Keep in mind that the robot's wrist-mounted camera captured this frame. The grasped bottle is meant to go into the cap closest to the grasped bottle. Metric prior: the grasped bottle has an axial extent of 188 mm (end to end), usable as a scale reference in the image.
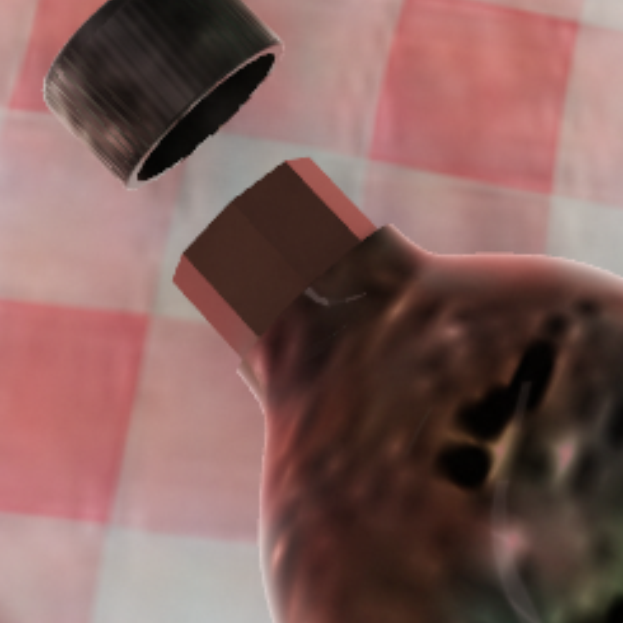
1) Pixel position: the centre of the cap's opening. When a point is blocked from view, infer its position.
[207, 117]
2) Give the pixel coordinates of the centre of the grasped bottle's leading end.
[241, 217]
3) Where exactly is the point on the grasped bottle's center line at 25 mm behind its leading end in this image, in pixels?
[374, 359]
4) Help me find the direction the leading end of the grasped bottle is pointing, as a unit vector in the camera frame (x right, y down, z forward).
[-0.70, -0.69, 0.18]
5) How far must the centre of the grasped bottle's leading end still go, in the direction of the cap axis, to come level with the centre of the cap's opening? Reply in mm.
13.4 mm
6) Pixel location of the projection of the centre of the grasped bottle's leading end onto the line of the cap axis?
[276, 188]
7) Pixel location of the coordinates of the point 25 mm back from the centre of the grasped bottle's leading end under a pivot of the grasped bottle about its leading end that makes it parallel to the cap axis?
[375, 357]
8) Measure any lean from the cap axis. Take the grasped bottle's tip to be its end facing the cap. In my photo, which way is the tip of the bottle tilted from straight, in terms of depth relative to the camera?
Away from the camera
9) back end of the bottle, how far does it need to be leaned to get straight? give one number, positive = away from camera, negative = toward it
+6°
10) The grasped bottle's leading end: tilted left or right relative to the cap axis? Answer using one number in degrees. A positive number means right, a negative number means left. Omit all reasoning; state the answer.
0
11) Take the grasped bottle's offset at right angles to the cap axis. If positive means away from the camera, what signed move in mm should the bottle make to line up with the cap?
+4.4 mm
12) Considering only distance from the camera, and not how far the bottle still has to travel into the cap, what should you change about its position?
Move it farther from the camera
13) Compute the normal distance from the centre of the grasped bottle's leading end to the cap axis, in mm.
7.3
